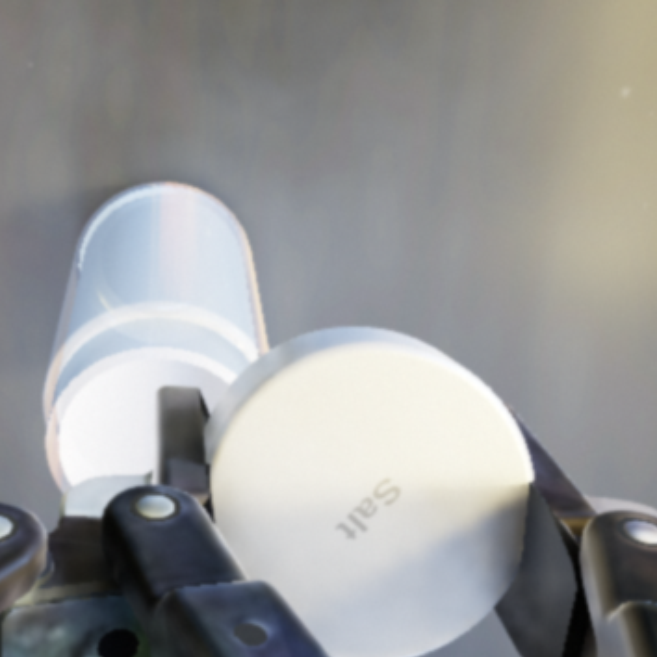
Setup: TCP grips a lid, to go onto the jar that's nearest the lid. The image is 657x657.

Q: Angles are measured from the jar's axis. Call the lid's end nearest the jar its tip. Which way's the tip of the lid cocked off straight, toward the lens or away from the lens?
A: Away

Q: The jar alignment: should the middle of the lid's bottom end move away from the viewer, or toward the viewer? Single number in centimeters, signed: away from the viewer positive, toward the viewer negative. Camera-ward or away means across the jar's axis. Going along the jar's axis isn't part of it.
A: 0.88

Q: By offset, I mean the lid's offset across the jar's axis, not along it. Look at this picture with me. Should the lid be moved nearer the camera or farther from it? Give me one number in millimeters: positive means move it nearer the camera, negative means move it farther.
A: -8.8 mm

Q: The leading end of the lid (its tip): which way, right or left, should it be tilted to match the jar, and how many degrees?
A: Right, 4.0°

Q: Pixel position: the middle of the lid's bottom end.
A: [348, 477]

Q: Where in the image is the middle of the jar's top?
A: [159, 414]

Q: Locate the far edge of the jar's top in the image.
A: [172, 508]

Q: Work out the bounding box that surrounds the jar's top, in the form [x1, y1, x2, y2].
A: [45, 310, 274, 508]

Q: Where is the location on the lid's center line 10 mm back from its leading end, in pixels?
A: [364, 501]

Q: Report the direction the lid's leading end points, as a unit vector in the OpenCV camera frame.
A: [0.01, -0.14, 0.99]

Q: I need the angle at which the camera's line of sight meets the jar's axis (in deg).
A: 30.5 degrees

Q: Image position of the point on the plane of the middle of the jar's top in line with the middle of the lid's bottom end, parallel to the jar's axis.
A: [315, 354]

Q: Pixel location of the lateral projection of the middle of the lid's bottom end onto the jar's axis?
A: [155, 545]
